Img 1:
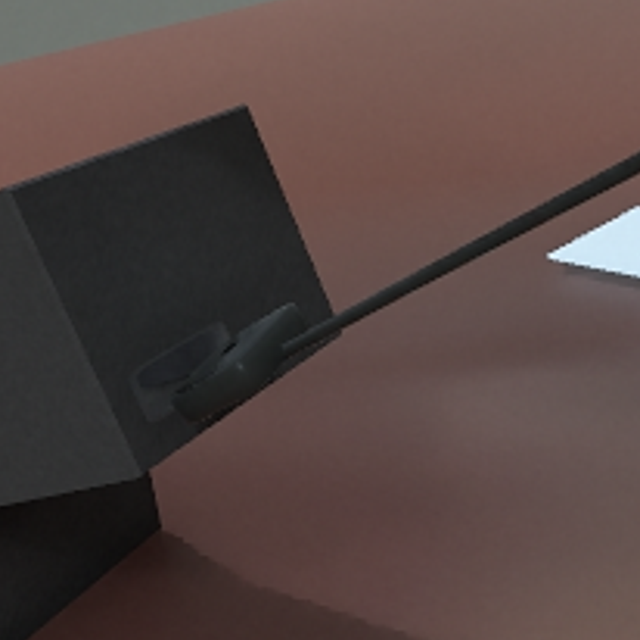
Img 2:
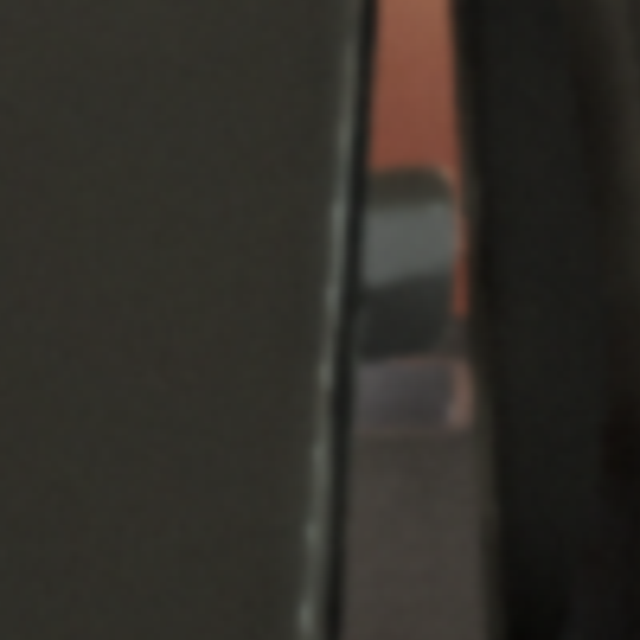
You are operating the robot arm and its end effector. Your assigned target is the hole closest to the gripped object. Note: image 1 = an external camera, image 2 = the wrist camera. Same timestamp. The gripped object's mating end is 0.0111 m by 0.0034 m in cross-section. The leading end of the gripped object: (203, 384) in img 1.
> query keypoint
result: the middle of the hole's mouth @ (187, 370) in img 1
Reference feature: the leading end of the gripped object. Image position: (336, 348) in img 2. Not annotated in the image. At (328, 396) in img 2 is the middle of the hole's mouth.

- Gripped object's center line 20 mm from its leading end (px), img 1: (349, 304)
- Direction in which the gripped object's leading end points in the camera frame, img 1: [-0.67, 0.33, 0.66]
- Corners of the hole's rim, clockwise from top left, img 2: (205, 365), (455, 362), (453, 427), (197, 431)
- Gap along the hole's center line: 2 mm
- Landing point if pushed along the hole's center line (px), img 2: (336, 373)
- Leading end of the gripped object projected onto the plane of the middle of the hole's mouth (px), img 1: (192, 386)
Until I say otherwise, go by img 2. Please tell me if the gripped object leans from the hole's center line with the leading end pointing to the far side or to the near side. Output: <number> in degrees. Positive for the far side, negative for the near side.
10
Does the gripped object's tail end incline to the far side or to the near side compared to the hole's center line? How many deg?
Near side, 10°
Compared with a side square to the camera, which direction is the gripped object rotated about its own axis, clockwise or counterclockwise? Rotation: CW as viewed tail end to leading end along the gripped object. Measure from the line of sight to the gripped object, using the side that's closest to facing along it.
Counterclockwise
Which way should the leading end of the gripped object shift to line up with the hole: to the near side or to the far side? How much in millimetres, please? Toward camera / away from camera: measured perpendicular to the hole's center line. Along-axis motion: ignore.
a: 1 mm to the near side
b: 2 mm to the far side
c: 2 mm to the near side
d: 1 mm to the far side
c
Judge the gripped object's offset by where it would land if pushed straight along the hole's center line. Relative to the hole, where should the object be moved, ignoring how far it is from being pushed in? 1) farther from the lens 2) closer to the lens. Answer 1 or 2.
2
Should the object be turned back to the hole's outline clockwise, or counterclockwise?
clockwise
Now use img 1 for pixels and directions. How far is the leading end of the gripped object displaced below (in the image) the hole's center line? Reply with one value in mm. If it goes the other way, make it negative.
2
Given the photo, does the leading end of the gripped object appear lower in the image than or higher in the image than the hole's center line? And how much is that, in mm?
Lower, 2 mm
